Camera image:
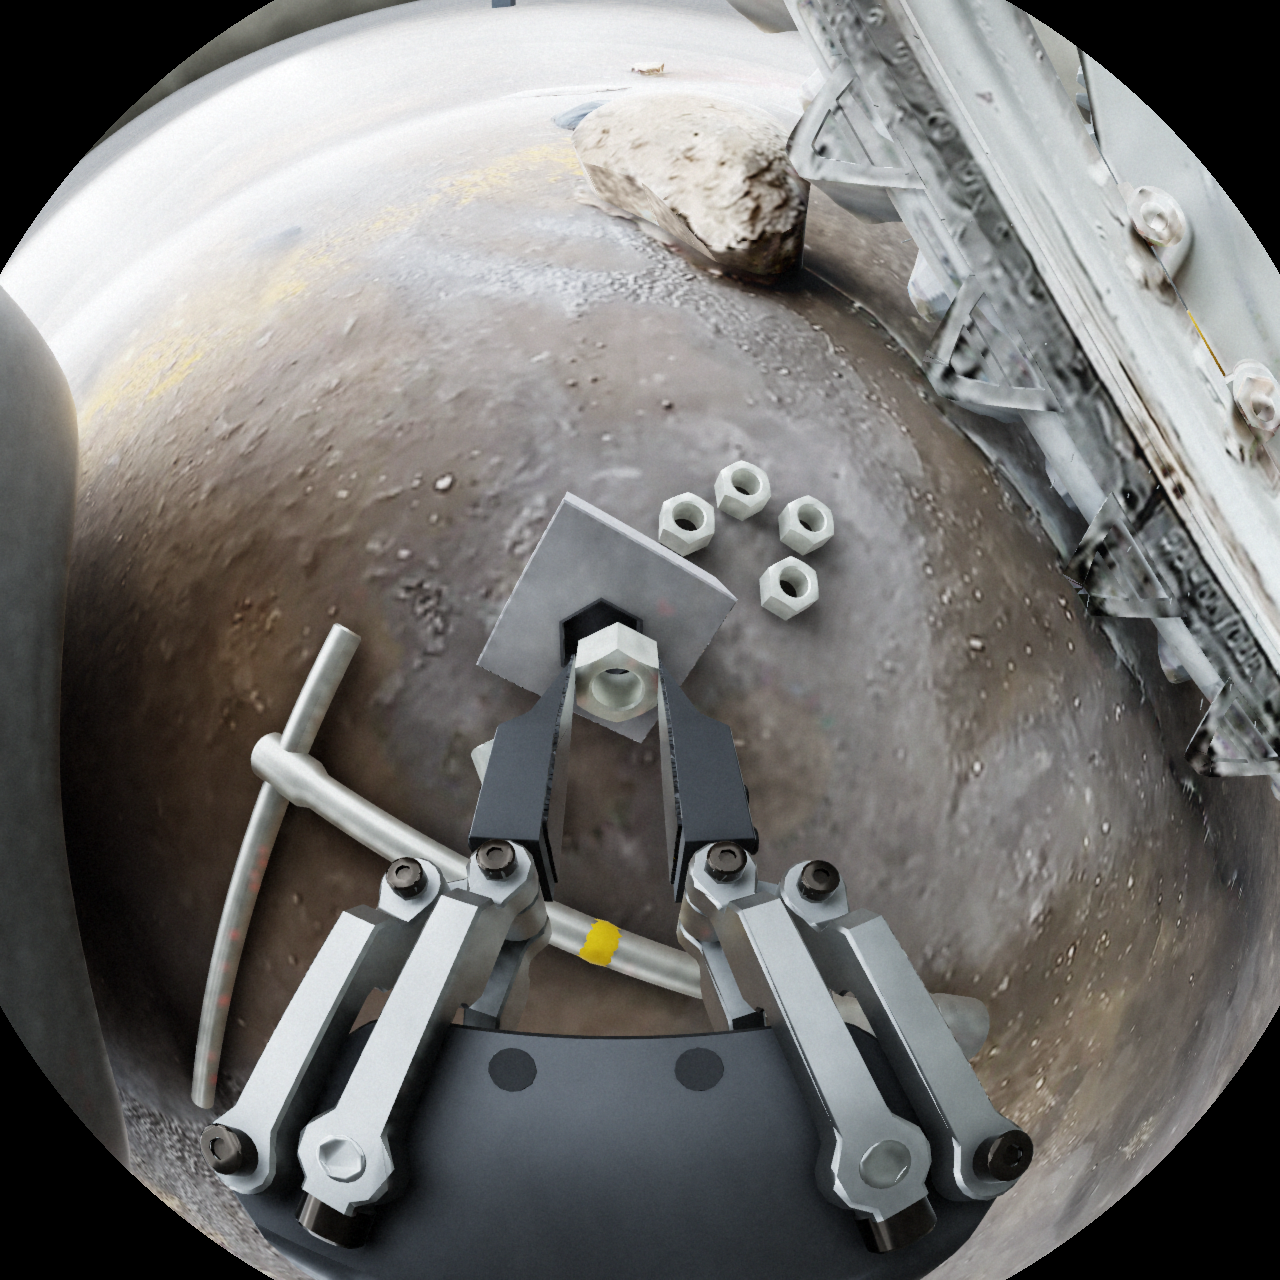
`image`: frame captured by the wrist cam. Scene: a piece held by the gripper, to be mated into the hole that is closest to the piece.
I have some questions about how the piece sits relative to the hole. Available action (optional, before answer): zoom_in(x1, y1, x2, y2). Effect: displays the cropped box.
zoom_in(550, 570, 760, 780)
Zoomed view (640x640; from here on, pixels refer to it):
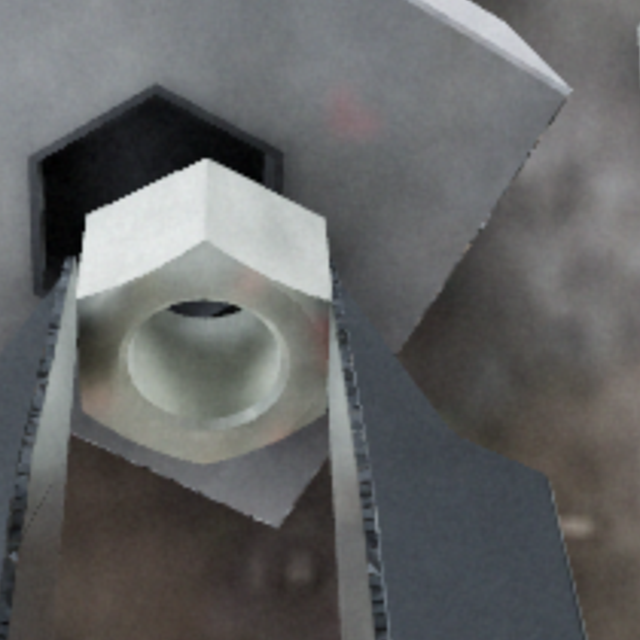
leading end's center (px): (205, 262)
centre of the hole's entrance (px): (156, 223)
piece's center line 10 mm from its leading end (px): (204, 334)
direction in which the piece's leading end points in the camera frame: [-0.03, -0.55, 0.83]
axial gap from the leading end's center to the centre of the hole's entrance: 4 mm
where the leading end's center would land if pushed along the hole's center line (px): (202, 244)
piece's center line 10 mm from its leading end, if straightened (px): (212, 311)
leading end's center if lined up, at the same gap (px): (157, 241)

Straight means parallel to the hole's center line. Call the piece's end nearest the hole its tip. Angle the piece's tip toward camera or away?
away

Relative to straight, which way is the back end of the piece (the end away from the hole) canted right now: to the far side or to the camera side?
Far side

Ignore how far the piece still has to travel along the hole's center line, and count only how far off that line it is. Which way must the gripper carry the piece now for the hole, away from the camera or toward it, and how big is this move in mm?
Toward the camera, 2 mm.

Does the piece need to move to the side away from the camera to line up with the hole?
No

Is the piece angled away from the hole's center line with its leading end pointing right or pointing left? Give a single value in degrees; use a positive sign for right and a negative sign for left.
5

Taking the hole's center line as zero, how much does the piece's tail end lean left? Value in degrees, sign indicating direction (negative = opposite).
5
